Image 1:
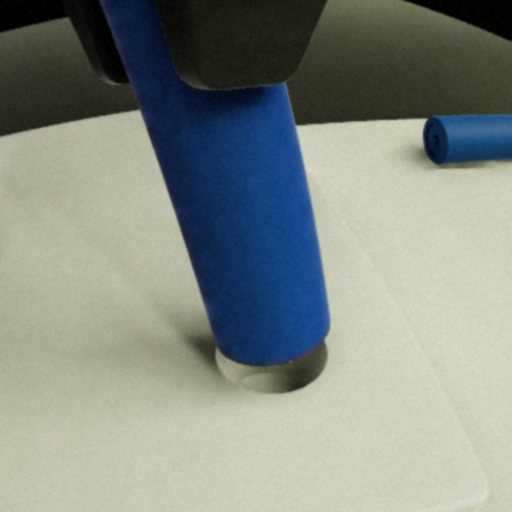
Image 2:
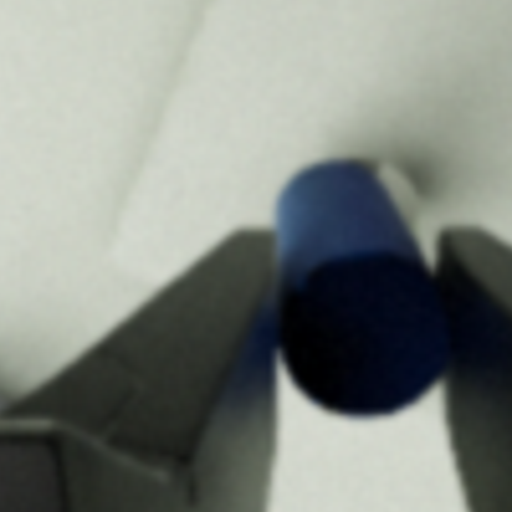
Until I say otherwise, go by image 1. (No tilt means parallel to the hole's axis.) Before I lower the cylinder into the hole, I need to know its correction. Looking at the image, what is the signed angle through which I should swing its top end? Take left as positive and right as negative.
-10.7°
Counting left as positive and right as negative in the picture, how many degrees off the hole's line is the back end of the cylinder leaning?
10.7°
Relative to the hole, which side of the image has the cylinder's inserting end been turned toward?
Right
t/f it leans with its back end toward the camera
false
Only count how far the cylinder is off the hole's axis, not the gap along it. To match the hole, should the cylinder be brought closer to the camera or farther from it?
Farther
